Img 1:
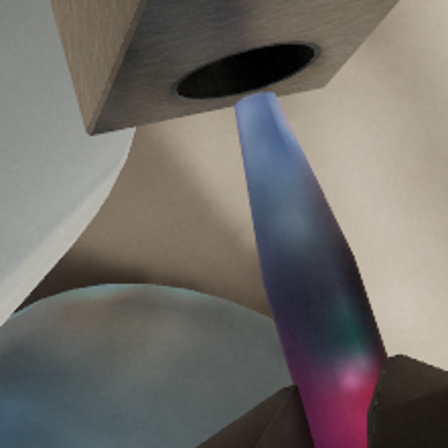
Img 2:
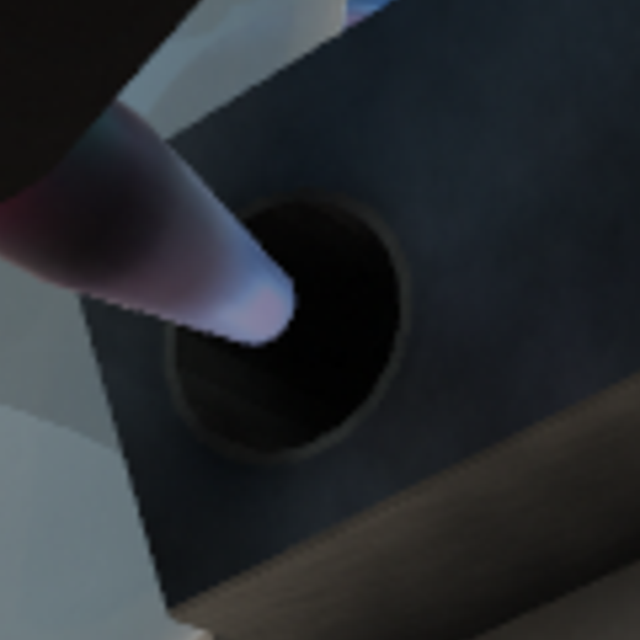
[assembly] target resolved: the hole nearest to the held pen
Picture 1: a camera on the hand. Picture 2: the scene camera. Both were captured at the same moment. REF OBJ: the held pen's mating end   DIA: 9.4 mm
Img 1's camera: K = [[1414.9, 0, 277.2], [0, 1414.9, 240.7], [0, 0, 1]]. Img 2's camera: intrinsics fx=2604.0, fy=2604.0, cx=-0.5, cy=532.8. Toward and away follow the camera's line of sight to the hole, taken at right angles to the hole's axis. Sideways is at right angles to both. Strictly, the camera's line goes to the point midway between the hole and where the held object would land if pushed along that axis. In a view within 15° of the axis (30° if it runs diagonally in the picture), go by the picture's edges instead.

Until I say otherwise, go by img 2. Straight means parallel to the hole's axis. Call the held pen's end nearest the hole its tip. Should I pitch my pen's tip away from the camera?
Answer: No.
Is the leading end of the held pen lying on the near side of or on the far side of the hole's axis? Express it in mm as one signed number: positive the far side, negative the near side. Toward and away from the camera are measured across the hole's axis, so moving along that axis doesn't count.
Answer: -0.2
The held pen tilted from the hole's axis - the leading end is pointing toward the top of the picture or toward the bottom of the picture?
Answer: down
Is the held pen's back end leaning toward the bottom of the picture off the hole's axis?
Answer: no
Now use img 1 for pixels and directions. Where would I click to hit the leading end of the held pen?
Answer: (254, 100)
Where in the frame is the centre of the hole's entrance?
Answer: (245, 72)
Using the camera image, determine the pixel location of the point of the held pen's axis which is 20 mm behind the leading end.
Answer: (313, 288)
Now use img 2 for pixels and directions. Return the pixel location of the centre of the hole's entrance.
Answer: (283, 325)
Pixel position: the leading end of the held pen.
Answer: (259, 305)
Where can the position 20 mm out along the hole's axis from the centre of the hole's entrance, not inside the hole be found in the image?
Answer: (76, 216)
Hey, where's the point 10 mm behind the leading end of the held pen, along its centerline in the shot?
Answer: (167, 247)
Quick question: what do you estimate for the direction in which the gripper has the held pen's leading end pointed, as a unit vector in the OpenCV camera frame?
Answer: [0.55, 0.23, 0.80]
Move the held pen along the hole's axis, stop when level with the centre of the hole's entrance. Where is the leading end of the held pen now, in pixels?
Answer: (289, 321)
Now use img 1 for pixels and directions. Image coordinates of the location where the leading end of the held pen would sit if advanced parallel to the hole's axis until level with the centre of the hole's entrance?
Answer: (246, 71)
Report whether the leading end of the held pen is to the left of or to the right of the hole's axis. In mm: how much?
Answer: 0.1 mm right
